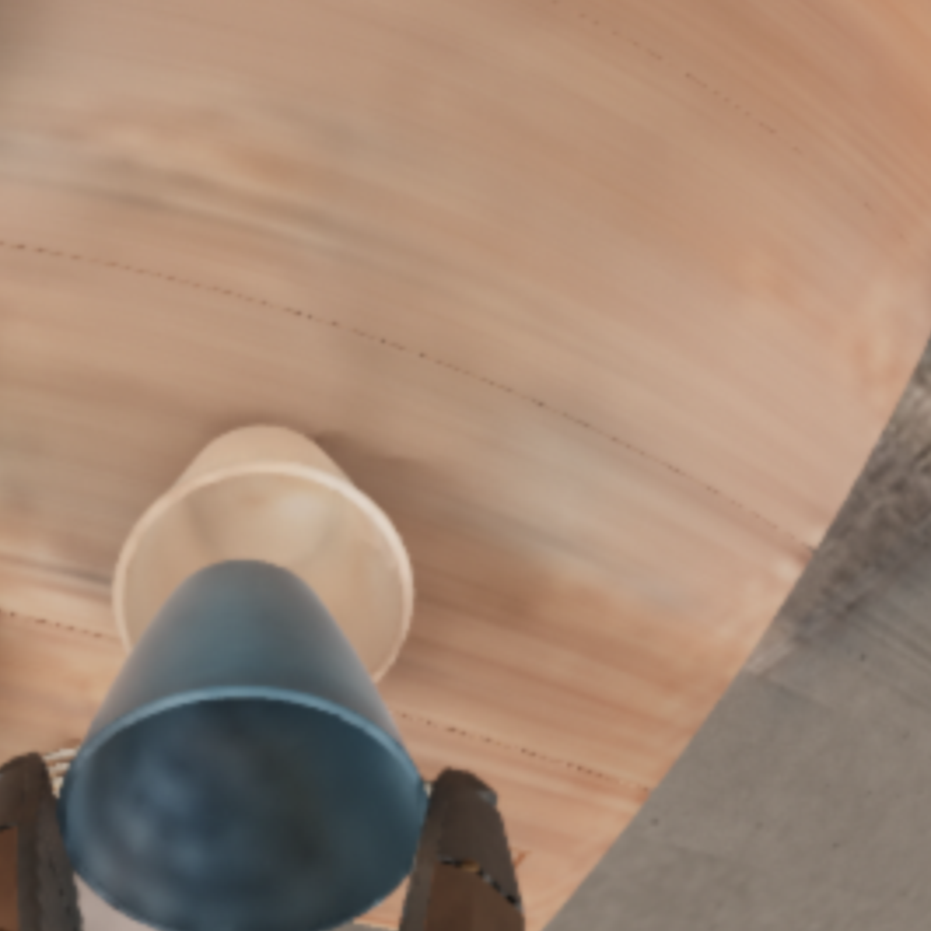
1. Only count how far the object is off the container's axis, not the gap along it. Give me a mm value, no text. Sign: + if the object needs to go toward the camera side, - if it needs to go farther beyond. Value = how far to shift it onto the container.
5

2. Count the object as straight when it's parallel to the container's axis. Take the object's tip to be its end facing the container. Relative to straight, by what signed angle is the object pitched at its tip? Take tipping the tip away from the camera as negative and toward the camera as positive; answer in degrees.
+3°

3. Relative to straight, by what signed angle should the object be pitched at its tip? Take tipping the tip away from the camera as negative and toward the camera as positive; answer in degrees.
-3°

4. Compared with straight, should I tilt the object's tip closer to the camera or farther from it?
Farther from the camera.

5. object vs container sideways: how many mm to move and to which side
6 mm, right

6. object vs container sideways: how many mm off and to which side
6 mm, left

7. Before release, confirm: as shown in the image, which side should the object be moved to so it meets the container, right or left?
Right
